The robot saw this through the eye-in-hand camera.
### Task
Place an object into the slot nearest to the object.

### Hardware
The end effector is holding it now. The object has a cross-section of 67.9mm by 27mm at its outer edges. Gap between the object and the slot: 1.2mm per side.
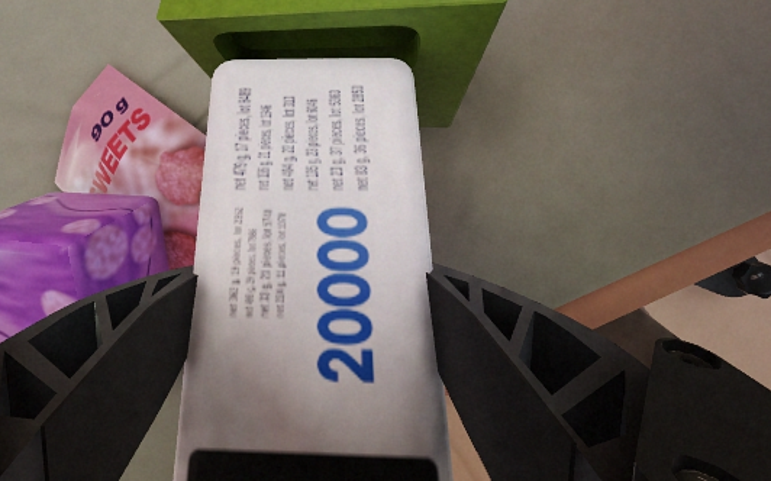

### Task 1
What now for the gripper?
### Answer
Swing the object's back end 5.1 degrees left, pivoting on its leading end. Twist it 9.8 degrees counterclockwise, as seen from its back end. Move the object 4.0 mm to the near side. Then guide it straight in.
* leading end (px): (311, 69)
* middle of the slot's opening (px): (314, 53)
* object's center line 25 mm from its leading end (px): (311, 135)
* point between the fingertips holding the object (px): (311, 276)
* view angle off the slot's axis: 59.0 degrees
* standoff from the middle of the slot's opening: 4.2 mm
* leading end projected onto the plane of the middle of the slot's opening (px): (312, 59)
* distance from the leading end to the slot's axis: 4.0 mm
